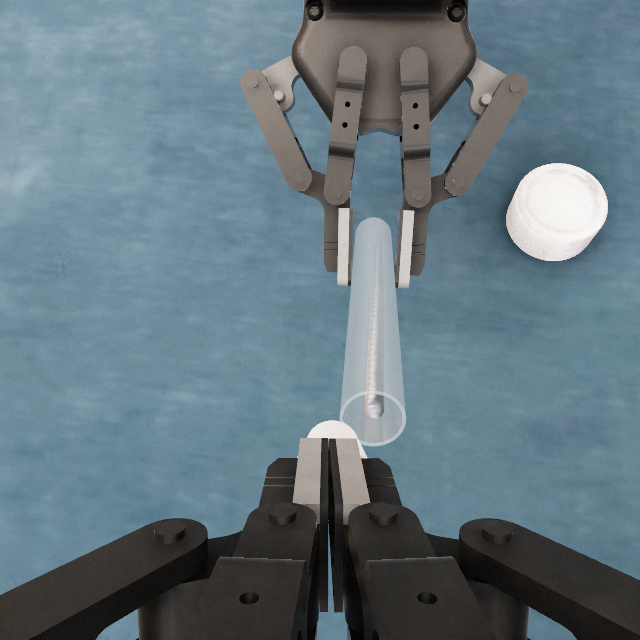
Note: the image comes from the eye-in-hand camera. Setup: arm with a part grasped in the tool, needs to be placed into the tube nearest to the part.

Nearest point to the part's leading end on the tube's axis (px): (373, 459)
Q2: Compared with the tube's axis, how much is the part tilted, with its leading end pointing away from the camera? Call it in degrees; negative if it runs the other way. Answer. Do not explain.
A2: 15.6
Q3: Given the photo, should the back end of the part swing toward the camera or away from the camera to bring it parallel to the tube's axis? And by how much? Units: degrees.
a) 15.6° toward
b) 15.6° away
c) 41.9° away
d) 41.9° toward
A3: b
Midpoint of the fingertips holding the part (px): (329, 488)
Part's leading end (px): (332, 445)
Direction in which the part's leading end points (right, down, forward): [0.02, -0.16, 0.99]
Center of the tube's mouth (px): (372, 419)
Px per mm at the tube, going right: 3.2
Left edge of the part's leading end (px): (305, 444)
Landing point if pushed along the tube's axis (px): (335, 406)
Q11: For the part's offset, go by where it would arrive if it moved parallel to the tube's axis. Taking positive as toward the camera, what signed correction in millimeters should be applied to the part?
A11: -4.3 mm
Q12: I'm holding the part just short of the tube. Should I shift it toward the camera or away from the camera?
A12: I should shift it away from the camera.
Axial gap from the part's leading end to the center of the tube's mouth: 0.0204 m
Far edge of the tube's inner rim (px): (371, 444)
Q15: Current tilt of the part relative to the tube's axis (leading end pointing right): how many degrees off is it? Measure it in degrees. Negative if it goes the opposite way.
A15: -2.7
